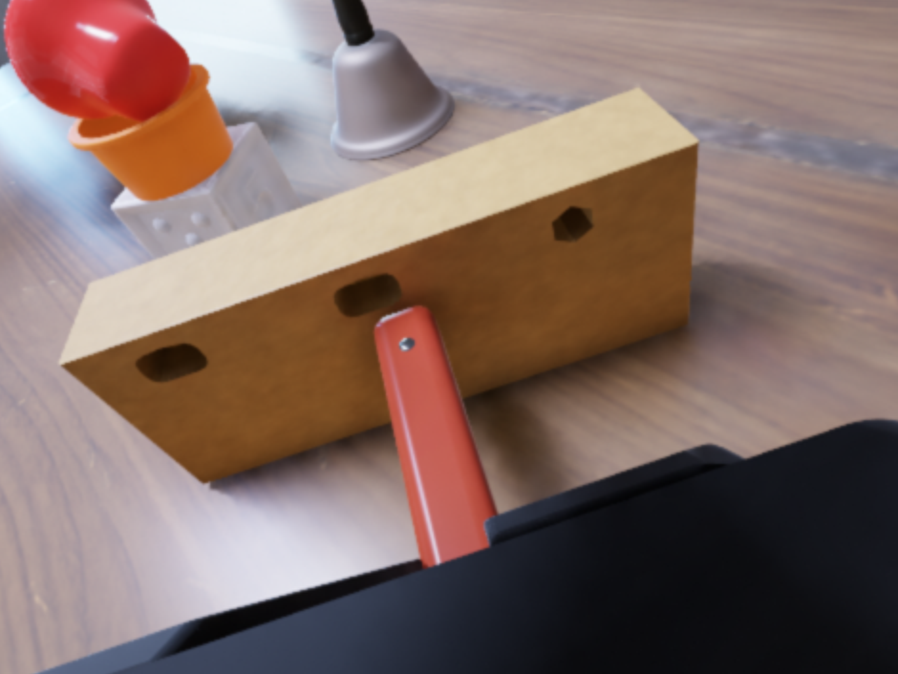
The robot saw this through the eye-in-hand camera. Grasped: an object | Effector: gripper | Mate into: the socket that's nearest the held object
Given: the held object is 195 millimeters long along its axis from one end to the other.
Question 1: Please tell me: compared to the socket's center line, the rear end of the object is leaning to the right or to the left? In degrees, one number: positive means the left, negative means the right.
-2
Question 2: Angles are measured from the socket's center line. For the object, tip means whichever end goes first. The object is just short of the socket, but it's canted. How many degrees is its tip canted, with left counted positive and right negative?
+2°
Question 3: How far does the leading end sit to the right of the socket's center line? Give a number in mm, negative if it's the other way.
8.2
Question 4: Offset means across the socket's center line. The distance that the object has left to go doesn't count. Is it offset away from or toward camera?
Away
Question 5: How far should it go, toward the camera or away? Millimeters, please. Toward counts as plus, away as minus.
+8.4 mm
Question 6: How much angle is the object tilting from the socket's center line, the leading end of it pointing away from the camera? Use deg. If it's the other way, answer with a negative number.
-2
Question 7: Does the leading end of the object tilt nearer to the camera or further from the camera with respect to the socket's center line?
nearer
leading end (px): [403, 318]
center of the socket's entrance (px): [367, 295]
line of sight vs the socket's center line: 42 degrees
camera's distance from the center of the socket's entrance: 15.3 cm
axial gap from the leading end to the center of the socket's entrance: 2.6 mm
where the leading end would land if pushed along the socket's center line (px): [401, 311]
